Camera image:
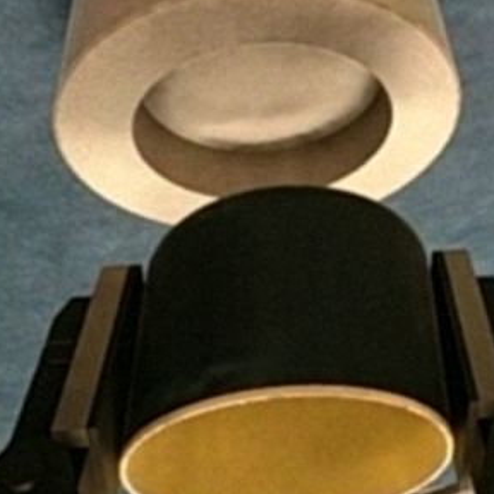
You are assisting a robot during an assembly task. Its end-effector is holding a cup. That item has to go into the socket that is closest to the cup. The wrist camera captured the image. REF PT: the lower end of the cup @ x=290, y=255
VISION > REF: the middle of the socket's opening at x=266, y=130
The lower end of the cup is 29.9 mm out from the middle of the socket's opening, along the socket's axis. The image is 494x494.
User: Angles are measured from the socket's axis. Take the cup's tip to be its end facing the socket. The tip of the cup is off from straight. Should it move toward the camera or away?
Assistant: toward

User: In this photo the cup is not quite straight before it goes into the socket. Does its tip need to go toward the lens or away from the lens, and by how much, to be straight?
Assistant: Toward the lens, 4°

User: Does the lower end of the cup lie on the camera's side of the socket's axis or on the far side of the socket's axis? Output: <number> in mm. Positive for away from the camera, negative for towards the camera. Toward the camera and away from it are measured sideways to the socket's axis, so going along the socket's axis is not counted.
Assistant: 4.5

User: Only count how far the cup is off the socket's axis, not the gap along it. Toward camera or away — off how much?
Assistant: 4.5 mm away from the camera.

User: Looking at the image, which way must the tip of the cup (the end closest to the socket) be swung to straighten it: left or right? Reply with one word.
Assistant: left

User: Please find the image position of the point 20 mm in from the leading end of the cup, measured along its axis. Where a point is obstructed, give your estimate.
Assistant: x=290, y=347

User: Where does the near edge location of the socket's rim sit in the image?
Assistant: x=259, y=42

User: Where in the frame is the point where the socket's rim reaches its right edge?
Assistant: x=392, y=119

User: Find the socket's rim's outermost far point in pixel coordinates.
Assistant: x=271, y=199

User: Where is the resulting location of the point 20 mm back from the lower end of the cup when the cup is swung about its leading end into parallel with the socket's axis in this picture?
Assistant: x=297, y=350

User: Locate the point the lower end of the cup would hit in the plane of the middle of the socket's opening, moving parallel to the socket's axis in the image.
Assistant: x=282, y=140

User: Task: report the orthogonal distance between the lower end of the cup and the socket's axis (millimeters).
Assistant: 5.7 mm
